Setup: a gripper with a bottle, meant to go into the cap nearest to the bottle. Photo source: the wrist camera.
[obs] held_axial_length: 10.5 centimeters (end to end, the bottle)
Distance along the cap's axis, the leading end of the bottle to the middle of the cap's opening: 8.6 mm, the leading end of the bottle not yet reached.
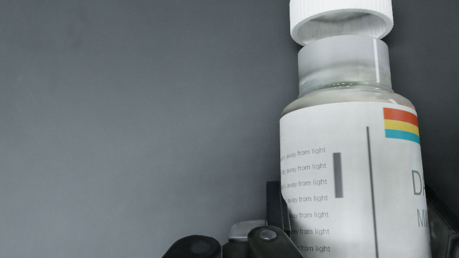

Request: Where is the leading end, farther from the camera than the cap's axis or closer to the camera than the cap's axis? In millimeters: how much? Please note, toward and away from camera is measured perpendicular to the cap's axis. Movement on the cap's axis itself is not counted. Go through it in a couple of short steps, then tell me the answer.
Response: Leading end at [342, 53], cap at [341, 31]
Gap along the axis ≈ 8.6 mm
Pushed straight in, it lands at [340, 33]
Its miss has a component of 1.8 px farther from the camera
Scale that way ≈ 1.02 px/mm
Offset = 1.8 / 1.02 = 1.8 mm
Answer: 1.8 mm farther
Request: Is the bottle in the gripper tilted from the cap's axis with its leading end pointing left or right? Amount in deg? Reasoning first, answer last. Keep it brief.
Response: Leading end at [342, 53]
50 mm back along its center line: [350, 181]
If it were straight, that would be at [350, 182]
The difference has a component of 0.5 px left
At about 2.8 px/mm, that's 0.5 / 2.8 = 0.2 mm
Its rear end leans asin(0.2 / 50) = 0° that way
Answer: 0 deg
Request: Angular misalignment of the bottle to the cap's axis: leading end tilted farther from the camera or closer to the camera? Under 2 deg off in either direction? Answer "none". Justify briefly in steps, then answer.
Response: If it were straight, the bottle would be seen about 69° from end-on
It's seen about 68° from end-on
Its rear end leans 69 - 68 = 1° closer to the camera, so its leading end points farther from the camera
Answer: none
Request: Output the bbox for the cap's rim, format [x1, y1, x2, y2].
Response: [296, 11, 386, 48]
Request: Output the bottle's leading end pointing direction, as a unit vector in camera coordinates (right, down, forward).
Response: [-0.01, -0.96, 0.26]
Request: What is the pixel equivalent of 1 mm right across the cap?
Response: 2.6
